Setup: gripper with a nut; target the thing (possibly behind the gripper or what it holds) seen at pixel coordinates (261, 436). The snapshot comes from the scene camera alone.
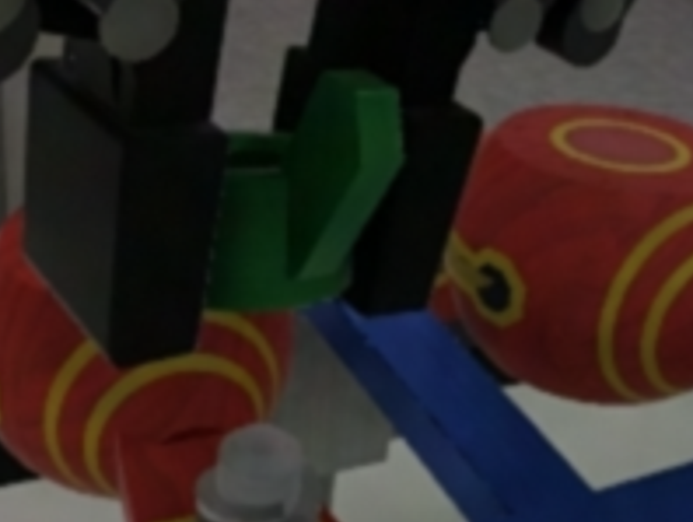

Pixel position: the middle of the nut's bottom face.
[241, 280]
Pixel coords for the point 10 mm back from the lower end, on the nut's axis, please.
[243, 161]
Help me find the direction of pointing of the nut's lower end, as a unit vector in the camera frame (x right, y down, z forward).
[-0.04, 0.88, 0.47]
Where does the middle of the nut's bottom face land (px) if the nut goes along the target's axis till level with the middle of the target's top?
[235, 386]
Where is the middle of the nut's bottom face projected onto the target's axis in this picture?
[269, 326]
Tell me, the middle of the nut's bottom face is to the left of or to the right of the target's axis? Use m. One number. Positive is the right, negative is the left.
-0.0024
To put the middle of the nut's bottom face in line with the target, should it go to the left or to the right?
right
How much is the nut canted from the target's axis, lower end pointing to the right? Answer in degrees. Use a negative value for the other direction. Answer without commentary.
+3
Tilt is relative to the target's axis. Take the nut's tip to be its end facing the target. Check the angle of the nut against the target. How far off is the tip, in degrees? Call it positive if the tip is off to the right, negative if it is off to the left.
+3°
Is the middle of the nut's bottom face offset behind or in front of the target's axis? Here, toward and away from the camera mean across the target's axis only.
behind
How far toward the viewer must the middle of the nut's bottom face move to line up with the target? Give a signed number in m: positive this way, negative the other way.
+0.0071
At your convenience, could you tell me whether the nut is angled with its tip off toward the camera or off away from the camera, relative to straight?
Toward
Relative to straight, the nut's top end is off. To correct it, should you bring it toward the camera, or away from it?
toward
